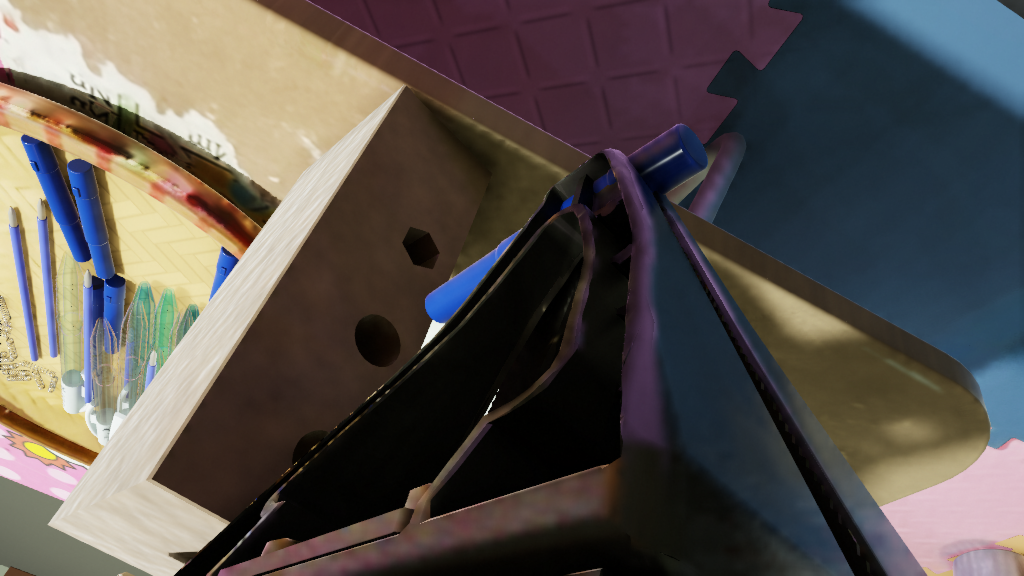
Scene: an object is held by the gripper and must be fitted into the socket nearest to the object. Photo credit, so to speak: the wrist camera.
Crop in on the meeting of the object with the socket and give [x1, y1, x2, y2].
[290, 250, 500, 460]
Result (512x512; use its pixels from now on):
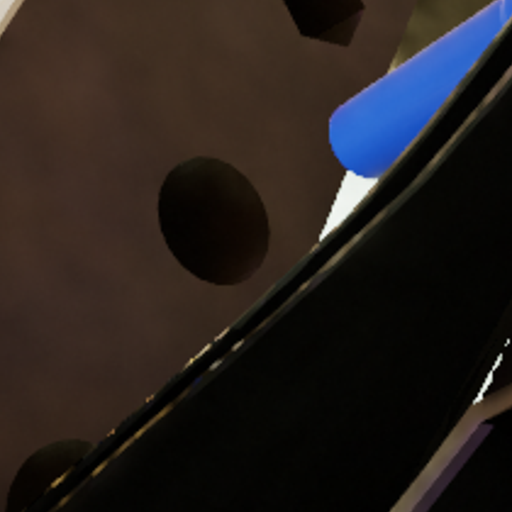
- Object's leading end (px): (359, 143)
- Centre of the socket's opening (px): (215, 220)
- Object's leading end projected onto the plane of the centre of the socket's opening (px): (200, 224)
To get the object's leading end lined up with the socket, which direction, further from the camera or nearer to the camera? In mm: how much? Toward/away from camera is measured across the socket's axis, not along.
Further, 1.6 mm
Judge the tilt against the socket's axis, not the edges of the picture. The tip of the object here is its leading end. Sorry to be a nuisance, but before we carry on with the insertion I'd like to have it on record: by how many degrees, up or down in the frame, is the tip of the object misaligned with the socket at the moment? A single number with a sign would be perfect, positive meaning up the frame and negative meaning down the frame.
-4°
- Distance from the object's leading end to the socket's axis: 1.7 mm
